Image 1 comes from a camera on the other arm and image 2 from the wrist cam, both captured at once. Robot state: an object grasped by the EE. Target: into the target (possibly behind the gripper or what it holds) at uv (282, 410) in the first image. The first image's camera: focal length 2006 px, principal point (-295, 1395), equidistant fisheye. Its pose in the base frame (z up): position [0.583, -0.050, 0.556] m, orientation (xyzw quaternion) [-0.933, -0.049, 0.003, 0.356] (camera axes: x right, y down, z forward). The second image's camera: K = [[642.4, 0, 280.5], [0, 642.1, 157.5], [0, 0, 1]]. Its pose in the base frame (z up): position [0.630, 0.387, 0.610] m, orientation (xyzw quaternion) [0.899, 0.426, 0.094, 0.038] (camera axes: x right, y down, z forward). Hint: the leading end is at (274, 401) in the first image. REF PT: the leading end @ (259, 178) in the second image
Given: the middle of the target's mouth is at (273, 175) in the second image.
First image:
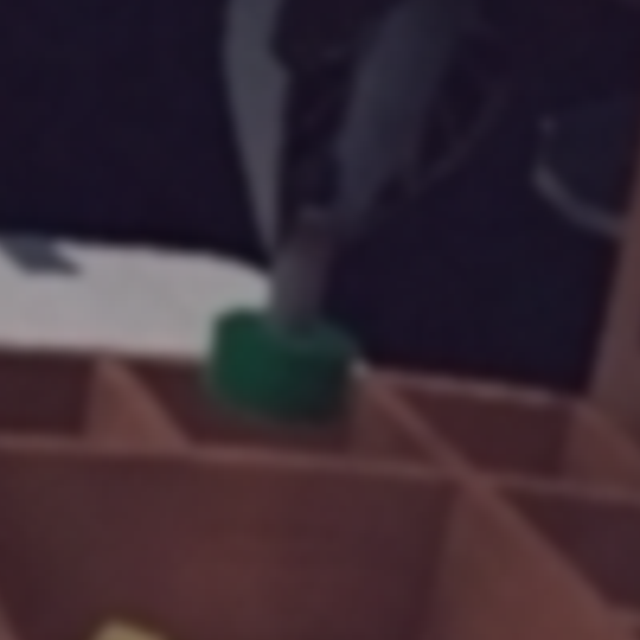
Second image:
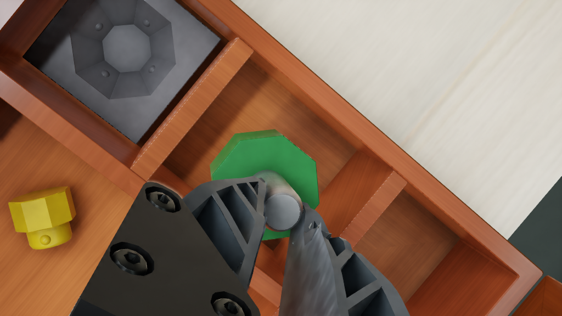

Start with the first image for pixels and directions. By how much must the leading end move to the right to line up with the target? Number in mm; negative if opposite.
2.0

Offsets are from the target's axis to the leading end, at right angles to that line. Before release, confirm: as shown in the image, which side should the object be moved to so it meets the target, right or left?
Right

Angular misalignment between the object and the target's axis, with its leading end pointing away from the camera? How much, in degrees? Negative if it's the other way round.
-1

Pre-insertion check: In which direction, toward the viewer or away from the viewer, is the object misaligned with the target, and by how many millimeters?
Toward the viewer, 4.3 mm

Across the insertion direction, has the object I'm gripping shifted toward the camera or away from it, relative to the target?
It has shifted toward the camera.
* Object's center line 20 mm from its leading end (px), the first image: (290, 318)
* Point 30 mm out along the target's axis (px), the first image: (304, 287)
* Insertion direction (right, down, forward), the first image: [-0.03, 0.66, 0.75]
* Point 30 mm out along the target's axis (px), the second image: (287, 195)
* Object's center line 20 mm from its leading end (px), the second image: (268, 191)
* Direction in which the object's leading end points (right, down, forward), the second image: [-0.15, -0.15, 0.98]
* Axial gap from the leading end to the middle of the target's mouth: 3.3 mm
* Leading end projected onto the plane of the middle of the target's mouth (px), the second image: (258, 176)
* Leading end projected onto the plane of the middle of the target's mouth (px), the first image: (272, 414)

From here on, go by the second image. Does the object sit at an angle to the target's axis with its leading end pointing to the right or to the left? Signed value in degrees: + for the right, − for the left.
-1
